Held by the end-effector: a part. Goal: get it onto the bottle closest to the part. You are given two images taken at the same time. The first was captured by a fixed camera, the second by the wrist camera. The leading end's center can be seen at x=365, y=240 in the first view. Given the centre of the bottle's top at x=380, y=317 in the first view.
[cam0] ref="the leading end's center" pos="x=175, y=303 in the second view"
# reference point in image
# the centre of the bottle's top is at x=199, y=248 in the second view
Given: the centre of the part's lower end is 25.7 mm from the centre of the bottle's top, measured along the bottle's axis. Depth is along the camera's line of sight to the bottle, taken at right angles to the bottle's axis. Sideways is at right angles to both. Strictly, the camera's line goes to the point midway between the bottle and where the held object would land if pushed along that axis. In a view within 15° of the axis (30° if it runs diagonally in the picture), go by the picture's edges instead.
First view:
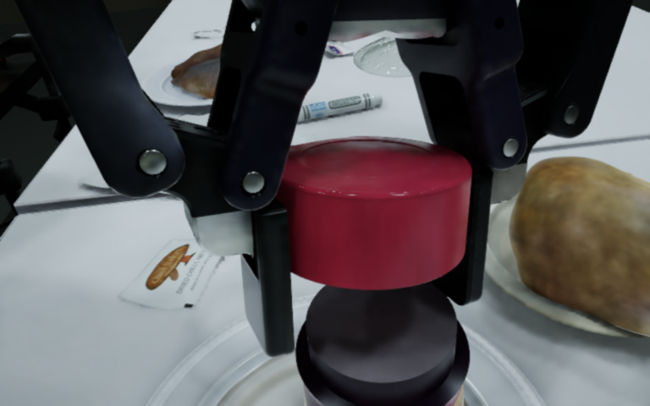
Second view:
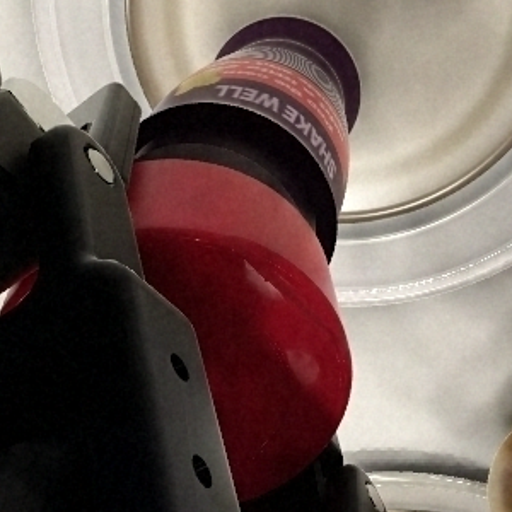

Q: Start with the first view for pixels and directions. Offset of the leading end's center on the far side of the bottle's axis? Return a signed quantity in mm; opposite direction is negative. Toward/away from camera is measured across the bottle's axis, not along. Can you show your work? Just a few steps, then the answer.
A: The first view: leading end at x=365, y=240, bottle at x=380, y=317
The second view: leading end at x=175, y=303, bottle at x=199, y=248
Let g be the gap along the axis, d the offset away from the first view's camera, and s the offset to the right in the first view
s ≈ -3.1 mm
In the first view it looks 19.5 mm out along the axis: 0.67 g + 0.74 d + 0.01 s = 19.5
In the second view it looks 9.6 mm out along the axis: 0.52 g - 0.48 d + 0.71 s = 9.6
Solving: g = 25.6 mm, d = 3.2 mm
So: 3.2
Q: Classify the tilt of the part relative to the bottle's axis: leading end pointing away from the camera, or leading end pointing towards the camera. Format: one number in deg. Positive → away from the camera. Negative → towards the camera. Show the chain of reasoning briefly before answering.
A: Leading end at x=365, y=240
20 mm back along its center line: x=366, y=165
If it were straight, that would be at x=361, y=173
The difference has a component of 10.3 px away from the camera
At about 2.17 px/mm, that's 10.3 / 2.17 = 4.7 mm
Its back end leans asin(4.7 / 20) = 14° that way, so its leading end points towards the camera
So: -14
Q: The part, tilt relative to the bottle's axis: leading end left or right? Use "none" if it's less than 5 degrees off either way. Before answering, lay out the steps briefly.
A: Leading end at x=365, y=240
20 mm back along its center line: x=366, y=165
If it were straight, that would be at x=361, y=173
The difference has a component of 5.2 px right
At about 4.21 px/mm, that's 5.2 / 4.21 = 1.2 mm
Its back end leans asin(1.2 / 20) = 3° that way, so its leading end points left
So: none
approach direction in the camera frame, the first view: [0.08, 0.82, 0.57]
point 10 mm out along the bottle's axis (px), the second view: x=186, y=273
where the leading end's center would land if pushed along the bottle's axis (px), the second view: x=212, y=233
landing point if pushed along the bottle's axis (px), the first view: x=368, y=310
